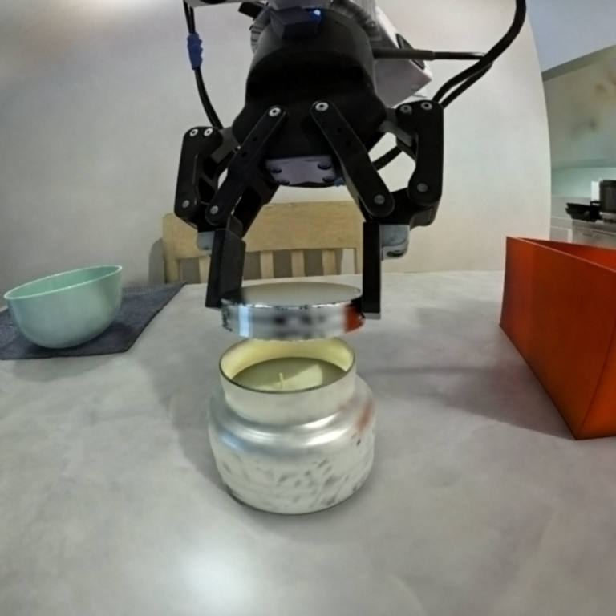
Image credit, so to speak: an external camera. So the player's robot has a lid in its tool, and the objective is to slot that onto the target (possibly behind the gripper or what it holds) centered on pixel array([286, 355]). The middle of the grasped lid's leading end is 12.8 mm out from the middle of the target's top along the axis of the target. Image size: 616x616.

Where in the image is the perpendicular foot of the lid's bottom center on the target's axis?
[285, 328]
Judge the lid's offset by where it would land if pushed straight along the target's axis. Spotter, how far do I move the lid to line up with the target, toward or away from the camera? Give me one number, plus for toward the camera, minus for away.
+10.0 mm
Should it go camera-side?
Yes.
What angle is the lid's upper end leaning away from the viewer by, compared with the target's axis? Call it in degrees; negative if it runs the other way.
5
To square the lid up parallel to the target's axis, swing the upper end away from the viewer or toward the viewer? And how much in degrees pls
5° toward
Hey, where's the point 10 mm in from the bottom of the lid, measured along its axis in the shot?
[292, 297]
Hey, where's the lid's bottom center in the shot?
[293, 319]
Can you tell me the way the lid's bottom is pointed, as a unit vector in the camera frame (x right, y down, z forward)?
[0.02, 0.98, 0.21]
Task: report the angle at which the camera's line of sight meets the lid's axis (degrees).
76
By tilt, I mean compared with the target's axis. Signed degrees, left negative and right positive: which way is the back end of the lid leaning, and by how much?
+2°
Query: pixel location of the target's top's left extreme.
[219, 359]
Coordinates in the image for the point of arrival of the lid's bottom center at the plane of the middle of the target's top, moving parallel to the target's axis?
[295, 345]
